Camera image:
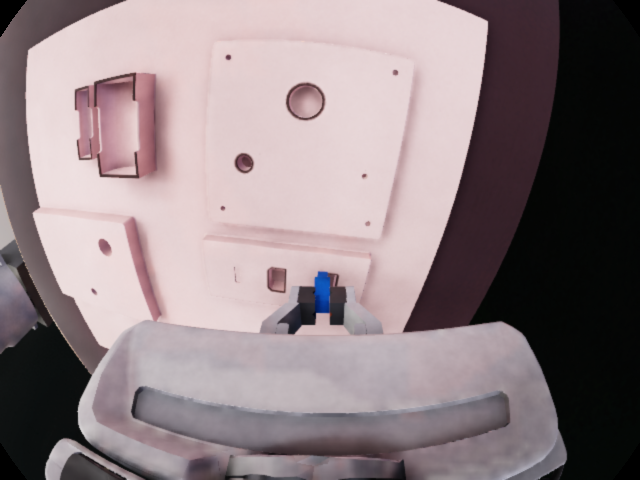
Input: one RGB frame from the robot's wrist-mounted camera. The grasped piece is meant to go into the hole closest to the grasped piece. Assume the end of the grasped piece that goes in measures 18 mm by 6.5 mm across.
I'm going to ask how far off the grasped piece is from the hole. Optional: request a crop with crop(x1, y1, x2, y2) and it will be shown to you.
crop(310, 230, 410, 330)
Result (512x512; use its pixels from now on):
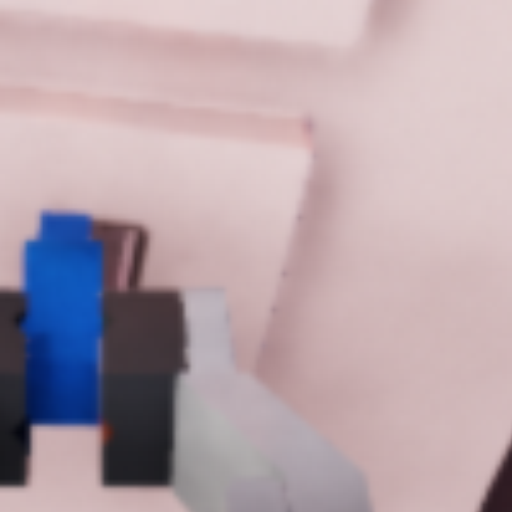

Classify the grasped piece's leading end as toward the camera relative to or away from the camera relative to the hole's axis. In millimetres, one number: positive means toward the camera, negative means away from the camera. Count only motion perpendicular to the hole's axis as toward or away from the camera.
9.6

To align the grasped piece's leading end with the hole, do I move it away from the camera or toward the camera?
Away

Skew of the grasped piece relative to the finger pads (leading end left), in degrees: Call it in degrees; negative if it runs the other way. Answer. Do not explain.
-0.1

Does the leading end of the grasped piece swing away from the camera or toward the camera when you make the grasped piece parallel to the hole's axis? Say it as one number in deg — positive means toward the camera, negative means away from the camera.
4.6

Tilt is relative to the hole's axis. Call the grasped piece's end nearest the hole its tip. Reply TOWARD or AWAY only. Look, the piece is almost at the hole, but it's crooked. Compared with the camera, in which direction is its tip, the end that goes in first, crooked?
AWAY

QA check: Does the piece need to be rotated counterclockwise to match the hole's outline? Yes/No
No

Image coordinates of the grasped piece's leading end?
(65, 270)

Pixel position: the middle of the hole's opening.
(97, 287)

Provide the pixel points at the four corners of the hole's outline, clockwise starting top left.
(75, 225), (138, 231), (117, 344), (57, 338)

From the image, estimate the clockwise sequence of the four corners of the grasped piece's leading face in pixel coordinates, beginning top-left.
(39, 211), (90, 211), (90, 326), (42, 326)

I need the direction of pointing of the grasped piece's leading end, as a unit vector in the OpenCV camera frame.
[0.03, -0.41, 0.91]

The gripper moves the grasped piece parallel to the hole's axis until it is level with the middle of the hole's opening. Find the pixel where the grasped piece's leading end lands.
(66, 231)
